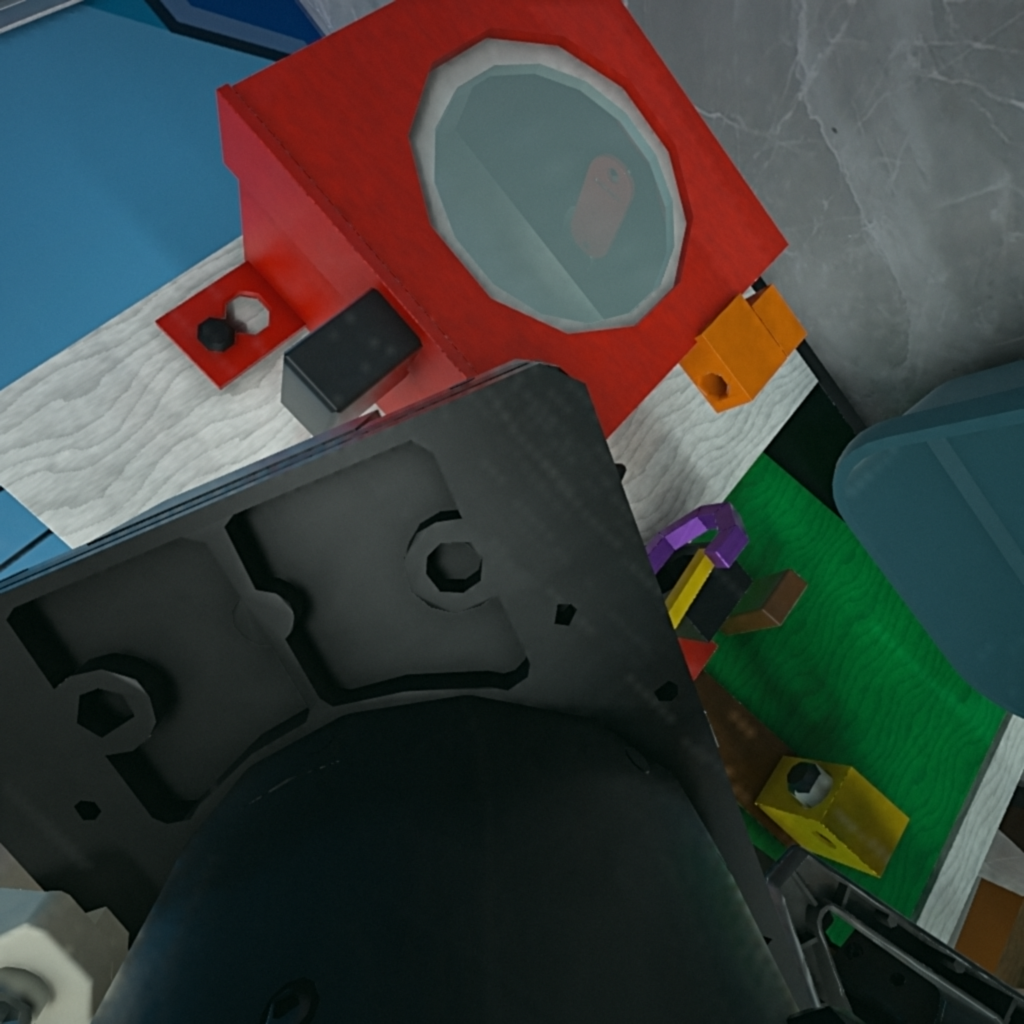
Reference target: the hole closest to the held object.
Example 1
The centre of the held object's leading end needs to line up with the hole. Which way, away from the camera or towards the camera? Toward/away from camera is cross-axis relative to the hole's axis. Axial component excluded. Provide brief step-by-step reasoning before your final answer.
Leading end at (623, 467), hole at (713, 386)
Gap along the axis ≈ 46.9 mm
Pushed straight in, it lands at (705, 376)
Its miss has a component of 2.5 px towards the camera
Scale that way ≈ 2.08 px/mm
Offset = 2.5 / 2.08 = 1.2 mm
So: Away
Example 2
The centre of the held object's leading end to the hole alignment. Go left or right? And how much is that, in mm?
Right, 4.2 mm
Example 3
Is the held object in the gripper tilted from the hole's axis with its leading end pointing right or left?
Right
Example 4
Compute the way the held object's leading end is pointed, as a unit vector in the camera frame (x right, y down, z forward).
[0.77, -0.48, 0.42]
